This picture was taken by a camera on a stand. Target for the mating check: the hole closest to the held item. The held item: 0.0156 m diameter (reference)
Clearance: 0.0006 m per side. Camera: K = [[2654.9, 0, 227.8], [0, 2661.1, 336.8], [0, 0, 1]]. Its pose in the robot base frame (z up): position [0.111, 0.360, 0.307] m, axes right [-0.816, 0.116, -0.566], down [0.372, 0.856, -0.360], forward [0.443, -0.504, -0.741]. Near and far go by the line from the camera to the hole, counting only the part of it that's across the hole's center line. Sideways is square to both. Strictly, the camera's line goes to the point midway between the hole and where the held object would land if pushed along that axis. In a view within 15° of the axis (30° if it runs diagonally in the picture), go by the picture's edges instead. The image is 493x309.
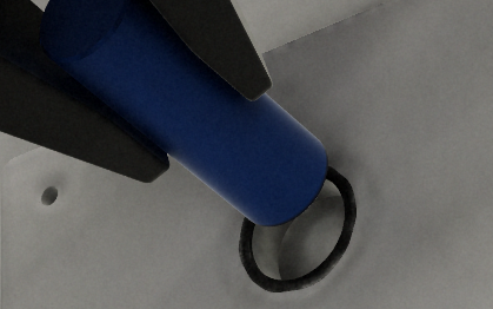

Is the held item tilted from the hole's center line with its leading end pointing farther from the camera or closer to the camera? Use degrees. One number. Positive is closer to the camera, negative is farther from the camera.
3.7

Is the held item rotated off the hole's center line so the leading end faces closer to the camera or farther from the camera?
Closer

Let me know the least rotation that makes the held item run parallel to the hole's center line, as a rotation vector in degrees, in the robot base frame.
[-5, 0, 0]

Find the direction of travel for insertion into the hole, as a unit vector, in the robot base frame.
[0.00, 0.00, -1.00]

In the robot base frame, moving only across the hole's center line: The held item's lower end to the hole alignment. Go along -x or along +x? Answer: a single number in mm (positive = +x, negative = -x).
2.1

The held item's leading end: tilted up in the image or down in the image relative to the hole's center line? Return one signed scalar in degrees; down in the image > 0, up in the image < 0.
2.7

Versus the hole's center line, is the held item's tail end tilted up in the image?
Yes

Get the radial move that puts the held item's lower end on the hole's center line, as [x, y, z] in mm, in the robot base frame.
[2.1, 4.8, 0.0]

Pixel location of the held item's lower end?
[285, 181]

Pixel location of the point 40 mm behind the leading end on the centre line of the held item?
[122, 44]

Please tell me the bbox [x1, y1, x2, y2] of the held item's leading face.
[242, 135, 330, 228]

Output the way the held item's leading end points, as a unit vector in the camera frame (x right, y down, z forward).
[0.57, 0.43, 0.70]

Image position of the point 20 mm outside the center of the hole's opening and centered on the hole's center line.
[219, 172]

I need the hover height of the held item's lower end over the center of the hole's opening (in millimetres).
4.9 mm

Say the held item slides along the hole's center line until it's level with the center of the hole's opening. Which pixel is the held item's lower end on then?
[304, 194]
